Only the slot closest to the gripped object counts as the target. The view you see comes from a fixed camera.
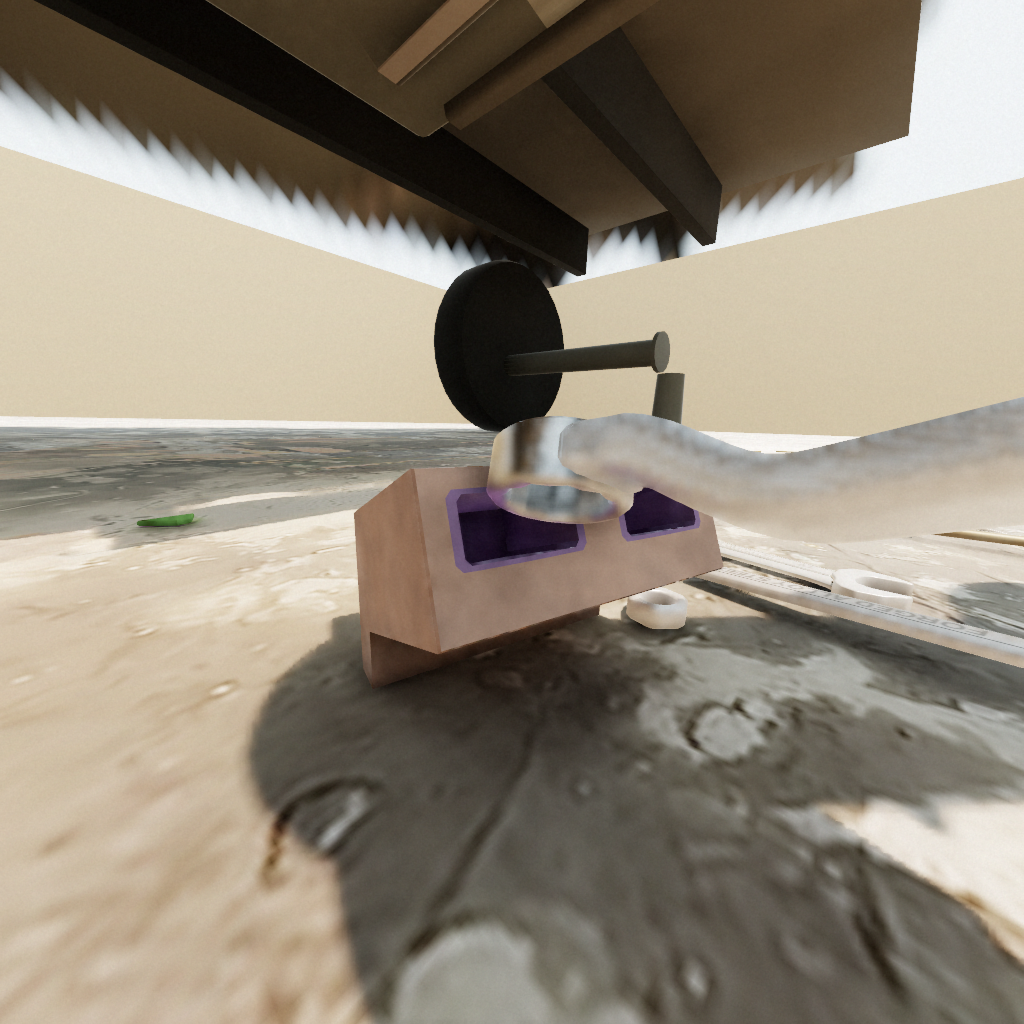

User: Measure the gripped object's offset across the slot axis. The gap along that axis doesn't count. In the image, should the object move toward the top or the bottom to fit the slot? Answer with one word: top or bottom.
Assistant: bottom
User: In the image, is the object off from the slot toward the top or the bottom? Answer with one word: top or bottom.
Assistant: top
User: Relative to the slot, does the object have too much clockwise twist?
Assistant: Yes.
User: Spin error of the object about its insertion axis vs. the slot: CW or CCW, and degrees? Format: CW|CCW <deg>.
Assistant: CW 19.9
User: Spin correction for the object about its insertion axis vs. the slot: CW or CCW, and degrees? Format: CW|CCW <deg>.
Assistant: CCW 19.9
